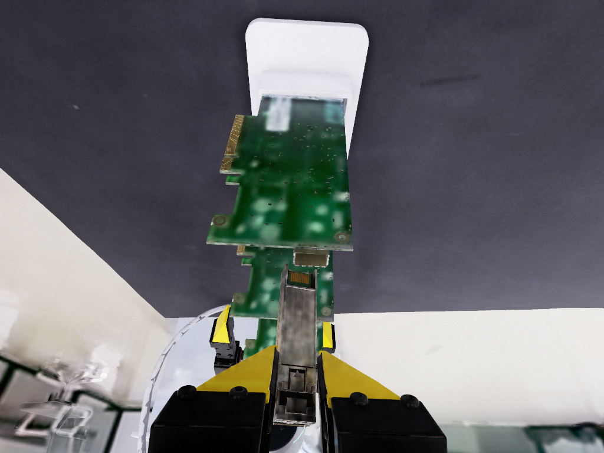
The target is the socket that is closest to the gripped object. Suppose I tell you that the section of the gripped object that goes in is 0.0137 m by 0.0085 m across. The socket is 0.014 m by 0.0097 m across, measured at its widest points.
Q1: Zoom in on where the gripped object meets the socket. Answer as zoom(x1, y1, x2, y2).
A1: zoom(210, 230, 420, 440)
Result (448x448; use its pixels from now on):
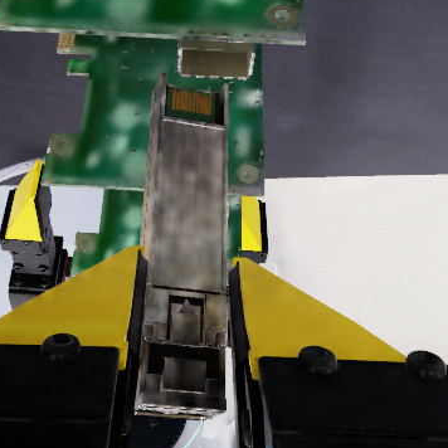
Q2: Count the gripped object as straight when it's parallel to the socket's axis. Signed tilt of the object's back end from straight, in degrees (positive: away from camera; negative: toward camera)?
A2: +3°
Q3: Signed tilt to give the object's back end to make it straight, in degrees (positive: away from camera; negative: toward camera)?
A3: -3°
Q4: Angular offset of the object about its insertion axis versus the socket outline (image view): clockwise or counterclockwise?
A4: clockwise
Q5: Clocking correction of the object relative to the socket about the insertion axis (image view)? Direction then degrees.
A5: CCW 15 deg
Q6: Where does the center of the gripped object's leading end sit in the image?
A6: [190, 84]
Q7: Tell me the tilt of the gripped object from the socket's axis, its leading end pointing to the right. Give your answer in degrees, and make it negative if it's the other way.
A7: 0
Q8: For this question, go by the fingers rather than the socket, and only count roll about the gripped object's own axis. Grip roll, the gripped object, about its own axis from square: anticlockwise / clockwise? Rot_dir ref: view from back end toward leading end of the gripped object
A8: clockwise
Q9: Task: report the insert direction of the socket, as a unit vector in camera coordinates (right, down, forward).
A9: [0.04, -0.78, 0.63]
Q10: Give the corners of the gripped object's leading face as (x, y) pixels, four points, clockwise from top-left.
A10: [162, 68], [230, 80], [216, 99], [152, 88]
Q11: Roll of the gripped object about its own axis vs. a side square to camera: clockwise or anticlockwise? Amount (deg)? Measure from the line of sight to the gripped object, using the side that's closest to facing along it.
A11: clockwise, 15 degrees
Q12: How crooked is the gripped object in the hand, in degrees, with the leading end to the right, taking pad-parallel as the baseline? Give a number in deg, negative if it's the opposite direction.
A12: 0
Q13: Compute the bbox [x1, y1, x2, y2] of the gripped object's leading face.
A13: [152, 68, 230, 99]
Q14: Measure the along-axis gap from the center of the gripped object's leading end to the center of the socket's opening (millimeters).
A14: 6.3 mm
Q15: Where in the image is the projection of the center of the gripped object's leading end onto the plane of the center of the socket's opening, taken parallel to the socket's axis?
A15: [191, 58]
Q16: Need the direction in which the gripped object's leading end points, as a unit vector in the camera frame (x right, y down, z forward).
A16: [0.04, -0.81, 0.58]
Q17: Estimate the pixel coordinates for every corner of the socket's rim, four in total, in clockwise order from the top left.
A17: [181, 48], [251, 51], [247, 77], [181, 74]
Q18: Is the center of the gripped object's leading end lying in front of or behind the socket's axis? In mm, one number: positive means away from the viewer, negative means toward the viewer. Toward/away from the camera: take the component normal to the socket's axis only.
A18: -1.6
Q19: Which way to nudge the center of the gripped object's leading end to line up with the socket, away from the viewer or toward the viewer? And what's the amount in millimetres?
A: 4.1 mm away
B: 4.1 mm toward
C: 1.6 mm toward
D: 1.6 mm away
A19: D
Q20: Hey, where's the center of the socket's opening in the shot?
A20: [215, 63]
